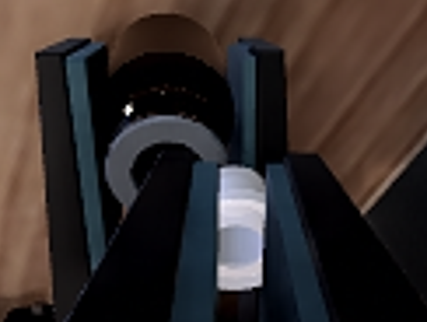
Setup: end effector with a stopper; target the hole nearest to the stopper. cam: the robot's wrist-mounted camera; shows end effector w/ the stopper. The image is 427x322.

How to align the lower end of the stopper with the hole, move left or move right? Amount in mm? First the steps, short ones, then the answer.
Leading end at x=234, y=192, hole at x=168, y=175
Gap along the axis ≈ 3.1 mm
Pushed straight in, it lands at x=232, y=181
Its miss has a component of 62.6 px right
Scale that way ≈ 6.4 px/mm
Offset = 62.6 / 6.4 = 9.8 mm
Answer: left, 9.8 mm
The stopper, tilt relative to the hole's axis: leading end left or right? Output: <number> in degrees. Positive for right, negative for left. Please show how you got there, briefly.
Leading end at x=234, y=192
10 mm back along its center line: x=235, y=236
If it were straight, that would be at x=242, y=232
The difference has a component of 6.8 px left
At about 7.18 px/mm, that's 6.8 / 7.18 = 0.9 mm
Its back end leans asin(0.9 / 10) = 5° that way, so its leading end points right
Answer: 5
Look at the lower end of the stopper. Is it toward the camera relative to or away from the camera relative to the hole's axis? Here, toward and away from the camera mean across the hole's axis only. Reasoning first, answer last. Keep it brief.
Leading end at x=234, y=192, hole at x=168, y=175
Gap along the axis ≈ 3.1 mm
Pushed straight in, it lands at x=232, y=181
Its miss has a component of 12.6 px away from the camera
Scale that way ≈ 5.41 px/mm
Offset = 12.6 / 5.41 = 2.3 mm
Answer: away
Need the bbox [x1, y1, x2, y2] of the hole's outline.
[132, 143, 204, 204]
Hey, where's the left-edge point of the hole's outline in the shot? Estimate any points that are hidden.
x=133, y=178
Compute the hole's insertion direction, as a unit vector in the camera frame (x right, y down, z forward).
[-0.13, -0.58, 0.81]
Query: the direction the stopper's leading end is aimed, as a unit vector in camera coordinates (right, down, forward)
[-0.04, -0.64, 0.77]
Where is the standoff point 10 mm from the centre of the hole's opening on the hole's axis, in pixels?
x=169, y=212
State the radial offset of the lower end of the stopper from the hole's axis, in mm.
10.1 mm
